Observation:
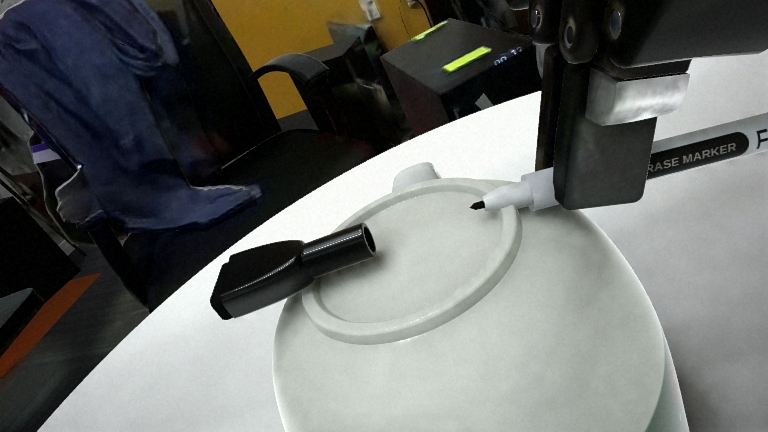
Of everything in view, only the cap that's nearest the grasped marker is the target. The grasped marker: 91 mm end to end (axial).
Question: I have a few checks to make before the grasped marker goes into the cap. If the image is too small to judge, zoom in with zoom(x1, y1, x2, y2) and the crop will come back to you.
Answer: zoom(290, 70, 580, 360)
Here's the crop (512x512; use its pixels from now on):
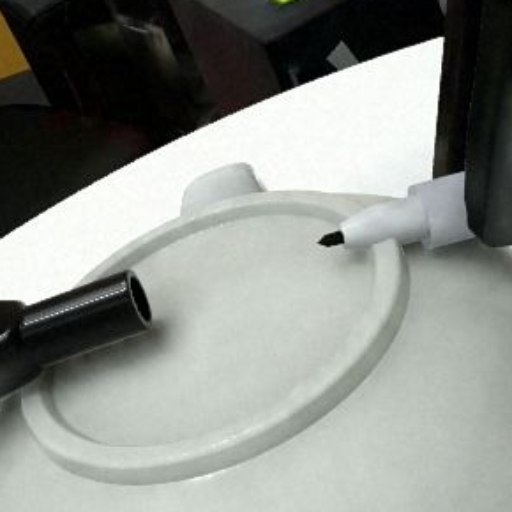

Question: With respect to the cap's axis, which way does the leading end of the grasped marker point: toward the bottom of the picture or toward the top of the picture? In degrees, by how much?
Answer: 5° up

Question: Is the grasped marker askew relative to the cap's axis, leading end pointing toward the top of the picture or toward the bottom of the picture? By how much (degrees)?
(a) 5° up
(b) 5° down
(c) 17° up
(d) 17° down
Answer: a

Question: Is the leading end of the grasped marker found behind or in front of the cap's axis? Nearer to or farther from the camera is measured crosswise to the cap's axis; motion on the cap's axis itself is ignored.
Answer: behind

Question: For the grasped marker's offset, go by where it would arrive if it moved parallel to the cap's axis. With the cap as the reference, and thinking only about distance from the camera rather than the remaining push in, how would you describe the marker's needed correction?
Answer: Closer to the camera

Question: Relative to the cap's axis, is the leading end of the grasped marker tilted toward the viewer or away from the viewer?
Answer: toward

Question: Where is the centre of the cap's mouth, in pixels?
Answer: (140, 299)

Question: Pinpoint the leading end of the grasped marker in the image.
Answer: (316, 243)

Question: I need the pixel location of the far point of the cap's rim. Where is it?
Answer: (145, 297)

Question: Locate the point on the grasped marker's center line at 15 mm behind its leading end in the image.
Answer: (412, 218)

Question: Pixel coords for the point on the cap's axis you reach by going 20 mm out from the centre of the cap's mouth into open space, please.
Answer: (261, 255)

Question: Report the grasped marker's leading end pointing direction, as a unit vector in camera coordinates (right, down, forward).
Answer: [-0.97, 0.25, 0.00]

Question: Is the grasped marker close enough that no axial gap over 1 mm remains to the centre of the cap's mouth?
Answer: no

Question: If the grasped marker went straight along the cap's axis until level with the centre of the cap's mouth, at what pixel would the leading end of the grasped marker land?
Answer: (147, 303)

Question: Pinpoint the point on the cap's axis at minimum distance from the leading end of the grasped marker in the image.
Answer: (312, 237)

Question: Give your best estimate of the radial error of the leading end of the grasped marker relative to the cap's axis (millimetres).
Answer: 3
